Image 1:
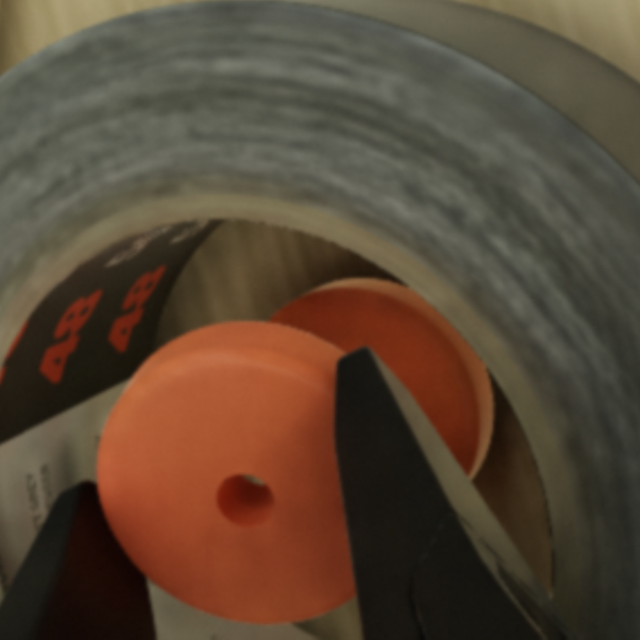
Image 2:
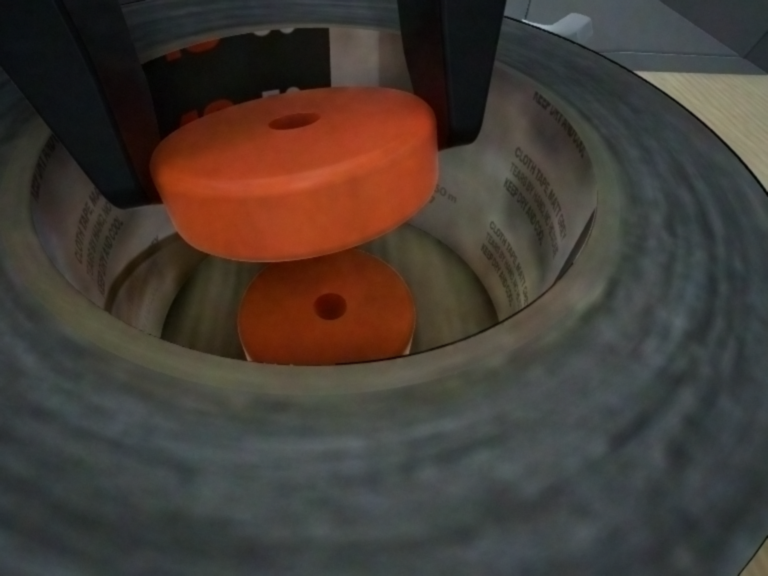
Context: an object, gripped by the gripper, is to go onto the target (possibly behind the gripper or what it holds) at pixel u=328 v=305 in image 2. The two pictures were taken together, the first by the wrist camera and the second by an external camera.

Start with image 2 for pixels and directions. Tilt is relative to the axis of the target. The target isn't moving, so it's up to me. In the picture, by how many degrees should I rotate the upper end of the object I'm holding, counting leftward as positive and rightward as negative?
-8.2°
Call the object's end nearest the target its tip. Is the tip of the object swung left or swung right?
It's swung right.
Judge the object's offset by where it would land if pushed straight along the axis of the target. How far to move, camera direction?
3.8 mm away from the camera.
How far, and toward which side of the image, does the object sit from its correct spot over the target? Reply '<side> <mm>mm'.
left 1.8mm
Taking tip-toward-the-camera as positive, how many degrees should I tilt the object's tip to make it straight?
-14.0 degrees
